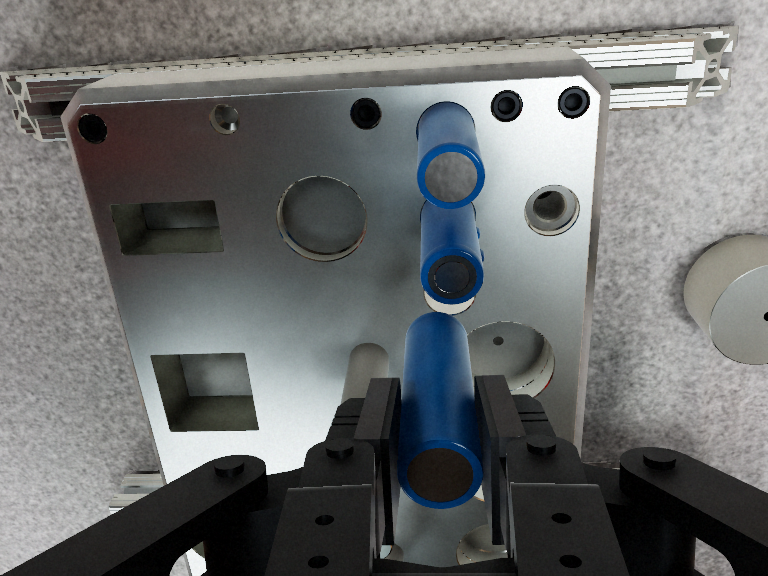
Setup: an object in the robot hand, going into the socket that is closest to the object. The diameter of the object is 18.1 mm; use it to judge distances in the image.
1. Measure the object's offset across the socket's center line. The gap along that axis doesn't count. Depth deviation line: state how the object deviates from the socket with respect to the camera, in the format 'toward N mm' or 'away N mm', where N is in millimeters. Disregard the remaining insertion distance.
toward 10.4 mm
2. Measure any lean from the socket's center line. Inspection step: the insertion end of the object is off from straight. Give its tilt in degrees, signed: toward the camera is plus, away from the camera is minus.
-5°
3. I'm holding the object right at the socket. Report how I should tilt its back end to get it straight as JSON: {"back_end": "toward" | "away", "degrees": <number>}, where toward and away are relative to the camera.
{"back_end": "away", "degrees": 5}
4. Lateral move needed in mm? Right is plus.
5.3 mm
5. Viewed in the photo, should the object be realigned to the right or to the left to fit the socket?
Right
